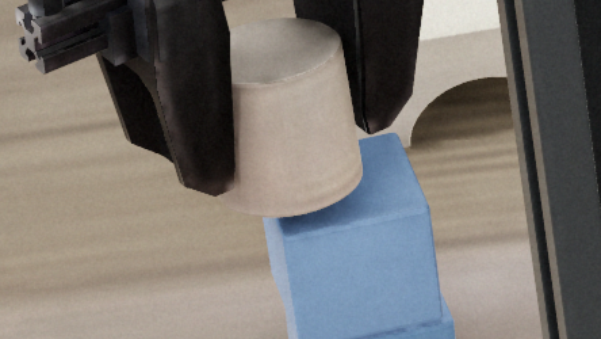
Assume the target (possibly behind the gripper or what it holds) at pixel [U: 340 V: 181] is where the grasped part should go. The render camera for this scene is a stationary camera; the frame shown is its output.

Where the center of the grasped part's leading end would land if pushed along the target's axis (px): (293,203)
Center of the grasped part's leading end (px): (290,184)
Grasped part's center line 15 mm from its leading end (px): (278,115)
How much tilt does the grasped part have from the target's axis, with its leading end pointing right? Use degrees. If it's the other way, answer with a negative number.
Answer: 3
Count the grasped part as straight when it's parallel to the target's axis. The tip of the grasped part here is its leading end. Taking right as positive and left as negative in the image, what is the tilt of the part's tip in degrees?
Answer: 3°
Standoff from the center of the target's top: 4.6 mm
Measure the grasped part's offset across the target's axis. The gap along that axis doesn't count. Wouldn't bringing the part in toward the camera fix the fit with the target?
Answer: No
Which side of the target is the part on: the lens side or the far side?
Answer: the lens side
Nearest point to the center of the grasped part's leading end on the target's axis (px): (338,162)
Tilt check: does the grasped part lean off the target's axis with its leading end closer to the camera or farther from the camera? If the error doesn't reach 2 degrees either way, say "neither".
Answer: Closer
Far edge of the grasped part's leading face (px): (287,151)
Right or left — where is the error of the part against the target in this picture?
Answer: Left
